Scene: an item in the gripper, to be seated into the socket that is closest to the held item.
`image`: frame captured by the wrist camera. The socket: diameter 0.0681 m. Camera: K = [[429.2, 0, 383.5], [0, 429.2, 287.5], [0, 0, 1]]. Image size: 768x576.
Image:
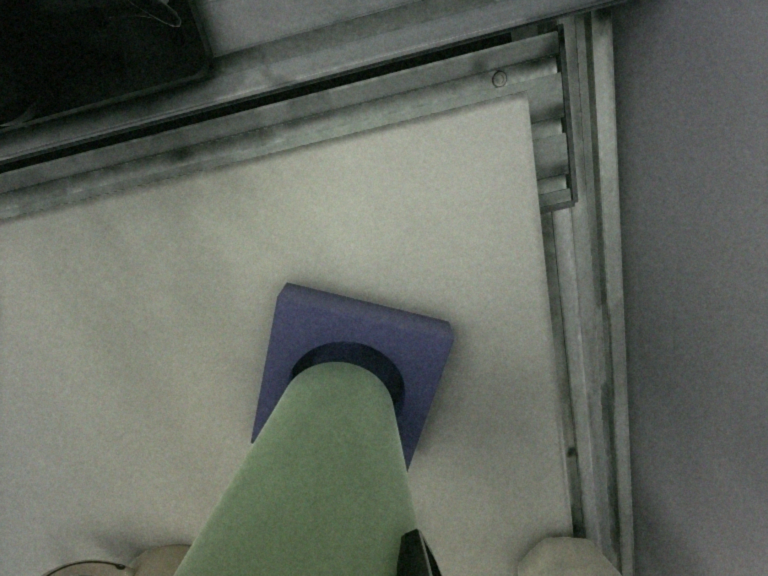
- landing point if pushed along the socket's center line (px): [340, 397]
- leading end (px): [338, 408]
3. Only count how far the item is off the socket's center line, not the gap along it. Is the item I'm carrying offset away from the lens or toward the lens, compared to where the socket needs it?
It's offset away from the lens.
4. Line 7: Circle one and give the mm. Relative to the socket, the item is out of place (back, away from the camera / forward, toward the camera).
Back, away from the camera, 2.8 mm
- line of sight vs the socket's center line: 35°
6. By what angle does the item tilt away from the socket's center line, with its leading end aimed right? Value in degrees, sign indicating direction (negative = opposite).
0
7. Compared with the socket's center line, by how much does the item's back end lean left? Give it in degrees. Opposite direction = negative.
0
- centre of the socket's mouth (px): [346, 394]
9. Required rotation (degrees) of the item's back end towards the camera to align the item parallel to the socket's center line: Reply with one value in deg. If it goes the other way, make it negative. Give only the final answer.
0
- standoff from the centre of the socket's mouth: 9.9 mm
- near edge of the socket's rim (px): [355, 342]
